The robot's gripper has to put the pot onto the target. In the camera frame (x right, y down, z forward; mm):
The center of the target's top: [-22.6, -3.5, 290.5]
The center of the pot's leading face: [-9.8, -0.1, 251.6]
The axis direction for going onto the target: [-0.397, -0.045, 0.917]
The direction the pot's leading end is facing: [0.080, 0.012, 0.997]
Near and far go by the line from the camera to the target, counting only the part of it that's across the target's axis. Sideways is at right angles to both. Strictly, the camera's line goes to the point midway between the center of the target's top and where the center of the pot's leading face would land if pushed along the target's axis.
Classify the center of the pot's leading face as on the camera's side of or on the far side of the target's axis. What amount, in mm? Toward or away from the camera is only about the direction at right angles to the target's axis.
Camera's side, 3 mm
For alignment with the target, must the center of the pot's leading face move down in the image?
No
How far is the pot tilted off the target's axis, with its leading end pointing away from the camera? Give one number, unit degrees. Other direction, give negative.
28
